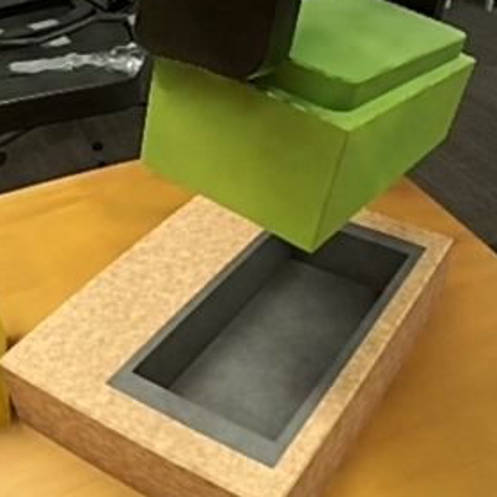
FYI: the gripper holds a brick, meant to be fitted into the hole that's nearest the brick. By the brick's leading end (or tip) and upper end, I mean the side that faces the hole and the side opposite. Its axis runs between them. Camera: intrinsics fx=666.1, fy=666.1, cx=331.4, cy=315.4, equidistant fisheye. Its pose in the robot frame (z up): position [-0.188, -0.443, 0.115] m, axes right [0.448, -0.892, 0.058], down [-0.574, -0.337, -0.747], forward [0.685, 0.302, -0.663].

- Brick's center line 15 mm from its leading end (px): [340, 72]
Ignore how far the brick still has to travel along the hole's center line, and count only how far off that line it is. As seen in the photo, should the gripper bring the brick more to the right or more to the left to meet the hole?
It should bring it more to the left.
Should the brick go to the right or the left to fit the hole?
It should go to the left.
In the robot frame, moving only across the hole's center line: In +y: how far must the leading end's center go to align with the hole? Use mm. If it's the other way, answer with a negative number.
4.7
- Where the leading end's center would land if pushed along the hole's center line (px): [309, 306]
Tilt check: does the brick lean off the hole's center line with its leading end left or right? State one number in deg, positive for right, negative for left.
-12
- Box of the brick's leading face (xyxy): [137, 83, 445, 253]
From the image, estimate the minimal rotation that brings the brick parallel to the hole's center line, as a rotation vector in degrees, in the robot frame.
[-10, -7, 0]
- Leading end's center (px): [317, 146]
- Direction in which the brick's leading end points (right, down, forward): [-0.27, 0.75, 0.61]
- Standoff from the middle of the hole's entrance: 39.0 mm
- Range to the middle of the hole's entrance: 14.5 cm
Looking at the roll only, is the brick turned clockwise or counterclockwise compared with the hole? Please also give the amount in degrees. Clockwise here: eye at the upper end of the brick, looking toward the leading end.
0°
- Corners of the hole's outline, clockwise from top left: [129, 372], [291, 214], [410, 254], [275, 442]
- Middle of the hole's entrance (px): [284, 306]
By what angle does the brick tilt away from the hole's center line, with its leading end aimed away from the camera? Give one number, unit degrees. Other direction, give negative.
-2
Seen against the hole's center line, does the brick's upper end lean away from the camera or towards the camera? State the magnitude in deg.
2° away
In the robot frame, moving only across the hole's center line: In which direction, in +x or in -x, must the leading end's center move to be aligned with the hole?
-x
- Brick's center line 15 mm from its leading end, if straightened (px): [321, 70]
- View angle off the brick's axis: 66°
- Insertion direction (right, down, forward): [-0.06, 0.75, 0.66]
